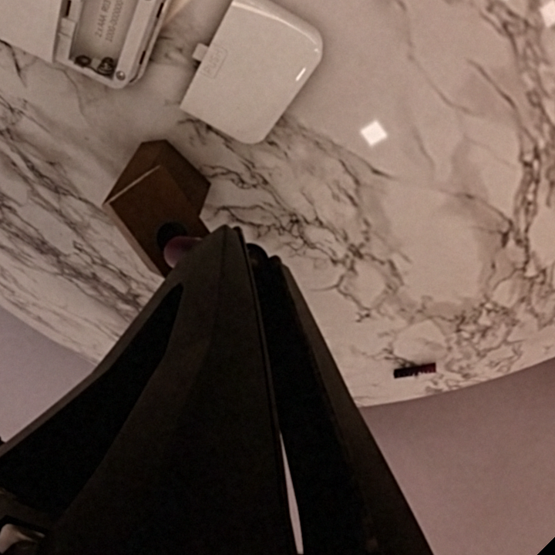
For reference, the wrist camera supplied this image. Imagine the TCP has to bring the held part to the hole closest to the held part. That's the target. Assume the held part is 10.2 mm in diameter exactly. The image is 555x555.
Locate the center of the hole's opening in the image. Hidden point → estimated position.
(172, 238)
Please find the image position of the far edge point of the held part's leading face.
(193, 254)
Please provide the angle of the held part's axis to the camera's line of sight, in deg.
19.9 deg
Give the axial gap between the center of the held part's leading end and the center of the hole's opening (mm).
17 mm
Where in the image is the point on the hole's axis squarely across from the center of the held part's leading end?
(188, 240)
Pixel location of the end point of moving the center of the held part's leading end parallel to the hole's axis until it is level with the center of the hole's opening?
(163, 248)
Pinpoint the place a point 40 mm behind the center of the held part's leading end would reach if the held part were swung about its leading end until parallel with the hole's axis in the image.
(240, 266)
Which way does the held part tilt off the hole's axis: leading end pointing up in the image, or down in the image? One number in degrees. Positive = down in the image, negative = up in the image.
0.0
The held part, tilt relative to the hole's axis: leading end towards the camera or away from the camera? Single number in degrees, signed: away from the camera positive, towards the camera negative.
-0.6
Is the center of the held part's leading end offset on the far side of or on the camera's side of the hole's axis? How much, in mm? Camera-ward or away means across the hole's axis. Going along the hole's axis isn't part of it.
Camera's side, 3 mm
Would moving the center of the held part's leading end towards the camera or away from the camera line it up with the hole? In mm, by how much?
Away, 3 mm
